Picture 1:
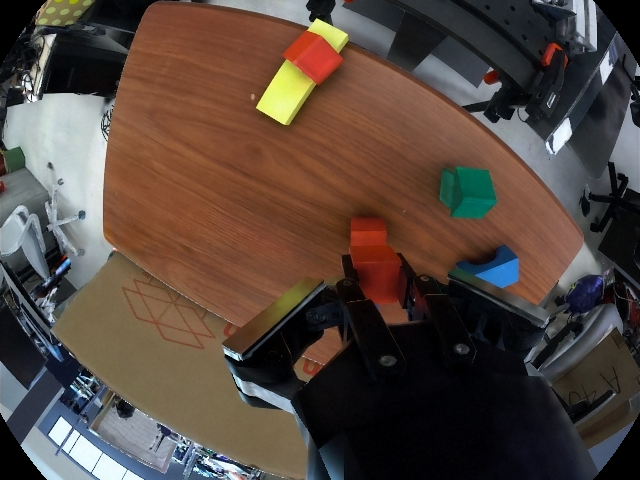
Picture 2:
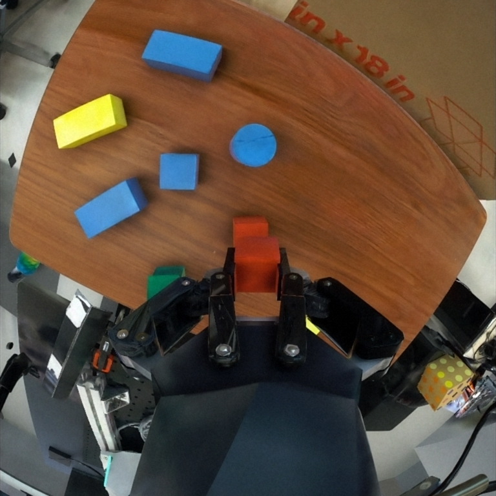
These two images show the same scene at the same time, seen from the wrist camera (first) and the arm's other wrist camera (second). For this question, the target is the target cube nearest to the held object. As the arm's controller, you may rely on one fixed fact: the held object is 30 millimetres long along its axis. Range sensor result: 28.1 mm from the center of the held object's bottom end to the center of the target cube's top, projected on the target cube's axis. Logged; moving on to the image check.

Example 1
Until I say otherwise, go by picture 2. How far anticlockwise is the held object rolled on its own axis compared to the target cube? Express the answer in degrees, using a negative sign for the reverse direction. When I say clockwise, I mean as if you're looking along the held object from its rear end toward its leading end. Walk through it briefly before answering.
Across its leading end, its midline runs from [237, 252] to [275, 253]
Matched to the target cube, that would run from [237, 252] to [275, 253]
So it's rolled about 0°
Answer: 0
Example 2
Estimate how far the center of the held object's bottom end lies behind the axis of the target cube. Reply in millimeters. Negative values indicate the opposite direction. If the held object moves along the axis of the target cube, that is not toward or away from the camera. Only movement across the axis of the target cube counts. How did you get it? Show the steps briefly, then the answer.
Picture 2: leading end at [256, 253], target cube at [251, 239]
Picture 1: leading end at [368, 264], target cube at [368, 247]
Let g be the gap along the axis, d the offset away from picture 2's camera, and s the offset to the right in picture 2
s ≈ 0.0 mm
In picture 2 it looks 10.5 mm out along the axis: 0.35 g + 0.94 d = 10.5
In picture 1 it looks 12.1 mm out along the axis: 0.45 g - 0.87 d + 0.2 s = 12.1
Solving: g = 28.2 mm, d = 0.7 mm
Answer: 0.7
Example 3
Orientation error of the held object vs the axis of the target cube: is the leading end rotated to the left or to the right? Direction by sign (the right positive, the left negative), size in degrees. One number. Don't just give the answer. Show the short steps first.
Leading end at [256, 253]
30 mm back along its center line: [256, 276]
If it were straight, that would be at [263, 270]
The difference has a component of 8.1 px to the left
At about 1.54 px/mm, that's 8.1 / 1.54 = 5.3 mm
Its rear end leans asin(5.3 / 30) = 10° that way, so its leading end points to the right
Answer: 10
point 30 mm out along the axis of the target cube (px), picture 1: [369, 266]
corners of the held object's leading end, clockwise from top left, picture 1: [348, 245], [389, 244], [387, 281], [348, 283]
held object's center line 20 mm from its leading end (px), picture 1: [374, 276]
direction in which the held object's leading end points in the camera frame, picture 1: [0.01, -0.29, 0.96]
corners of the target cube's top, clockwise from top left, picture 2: [234, 223], [268, 222], [267, 255], [235, 256]
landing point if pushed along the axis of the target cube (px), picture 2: [251, 240]
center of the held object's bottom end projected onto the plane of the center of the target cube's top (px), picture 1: [367, 246]
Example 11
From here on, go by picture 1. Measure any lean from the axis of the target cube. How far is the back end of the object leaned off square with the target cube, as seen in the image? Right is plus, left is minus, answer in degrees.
9°
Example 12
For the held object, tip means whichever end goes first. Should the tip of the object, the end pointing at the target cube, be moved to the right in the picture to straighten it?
Yes
